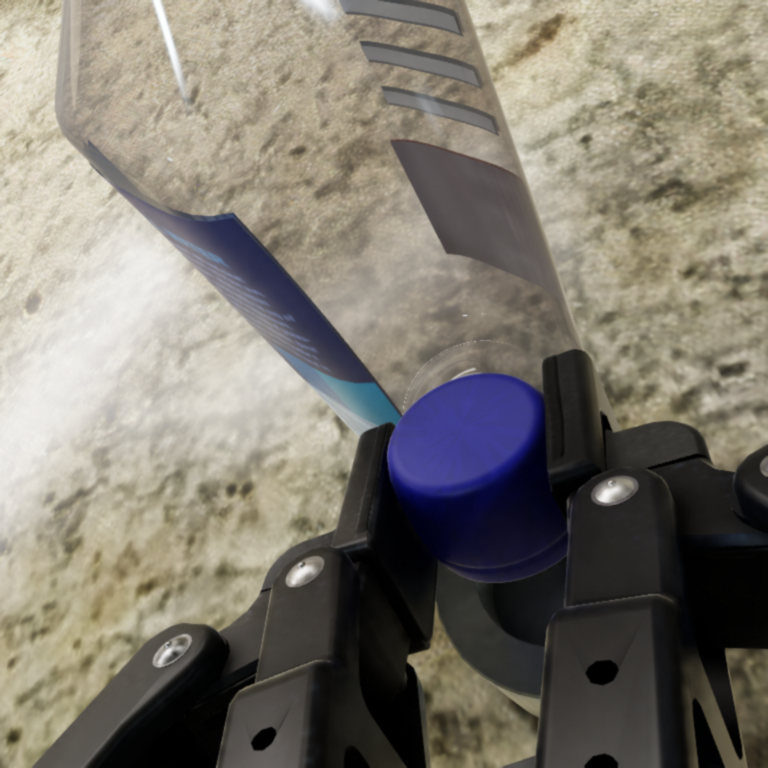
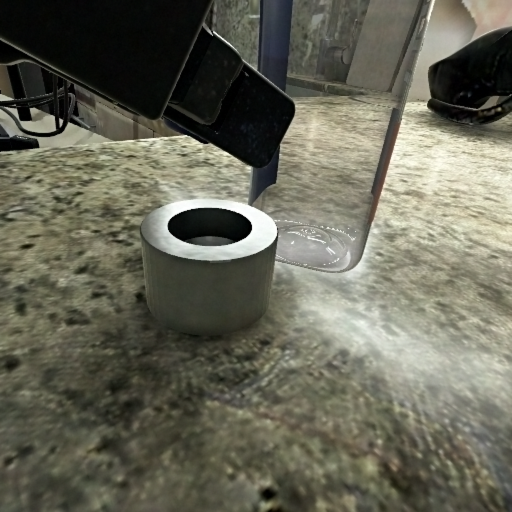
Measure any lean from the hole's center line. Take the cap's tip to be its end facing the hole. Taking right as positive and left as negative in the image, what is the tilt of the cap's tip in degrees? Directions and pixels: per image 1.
2°
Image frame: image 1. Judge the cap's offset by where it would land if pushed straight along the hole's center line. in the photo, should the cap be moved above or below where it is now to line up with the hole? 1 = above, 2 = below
1
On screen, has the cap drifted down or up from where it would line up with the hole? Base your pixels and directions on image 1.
Down
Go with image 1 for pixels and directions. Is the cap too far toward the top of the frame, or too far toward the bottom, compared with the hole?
Too far toward the bottom
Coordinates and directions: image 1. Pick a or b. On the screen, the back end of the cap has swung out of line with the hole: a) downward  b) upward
b
